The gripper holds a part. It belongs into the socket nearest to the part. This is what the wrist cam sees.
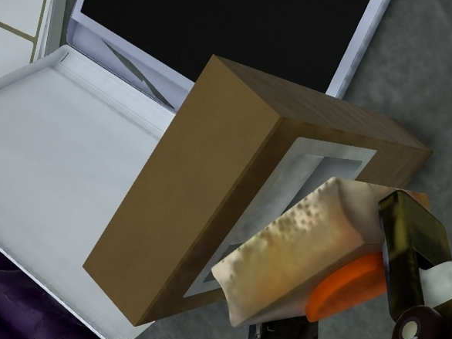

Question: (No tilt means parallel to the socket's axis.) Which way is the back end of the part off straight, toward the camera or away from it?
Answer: Toward the camera, by 4°.
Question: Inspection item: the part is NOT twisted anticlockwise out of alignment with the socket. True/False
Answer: False
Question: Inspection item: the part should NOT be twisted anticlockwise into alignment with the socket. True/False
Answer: True
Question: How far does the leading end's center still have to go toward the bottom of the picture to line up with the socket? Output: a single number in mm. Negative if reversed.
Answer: 5
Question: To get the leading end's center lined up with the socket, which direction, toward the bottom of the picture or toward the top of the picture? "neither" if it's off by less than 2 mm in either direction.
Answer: down
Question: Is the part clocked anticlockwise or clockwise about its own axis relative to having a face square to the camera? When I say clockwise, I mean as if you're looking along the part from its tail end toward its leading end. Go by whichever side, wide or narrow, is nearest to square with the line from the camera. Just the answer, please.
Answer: anticlockwise
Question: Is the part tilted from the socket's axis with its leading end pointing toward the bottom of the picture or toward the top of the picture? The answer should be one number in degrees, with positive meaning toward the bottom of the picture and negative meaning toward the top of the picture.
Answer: -21
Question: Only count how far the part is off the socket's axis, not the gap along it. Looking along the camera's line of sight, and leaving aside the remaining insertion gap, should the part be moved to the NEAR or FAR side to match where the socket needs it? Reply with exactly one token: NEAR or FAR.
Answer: FAR
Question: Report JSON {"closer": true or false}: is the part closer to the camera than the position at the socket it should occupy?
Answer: {"closer": true}
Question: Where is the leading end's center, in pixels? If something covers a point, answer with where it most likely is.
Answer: x=323, y=228
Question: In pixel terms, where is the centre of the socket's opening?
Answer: x=289, y=217
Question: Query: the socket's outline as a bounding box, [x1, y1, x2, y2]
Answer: [201, 153, 363, 283]
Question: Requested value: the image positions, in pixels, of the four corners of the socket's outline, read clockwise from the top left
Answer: x=296, y=153, x=363, y=161, x=284, y=262, x=201, y=283
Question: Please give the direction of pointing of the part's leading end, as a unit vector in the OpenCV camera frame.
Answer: [-0.39, -0.88, 0.28]
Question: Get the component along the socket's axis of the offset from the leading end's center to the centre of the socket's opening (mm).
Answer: 18 mm
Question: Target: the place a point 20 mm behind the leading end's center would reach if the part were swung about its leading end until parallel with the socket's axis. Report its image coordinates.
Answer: x=371, y=275
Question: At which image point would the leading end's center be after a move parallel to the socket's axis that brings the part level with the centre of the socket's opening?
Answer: x=280, y=187
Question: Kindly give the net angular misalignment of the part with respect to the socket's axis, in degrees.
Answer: 21°
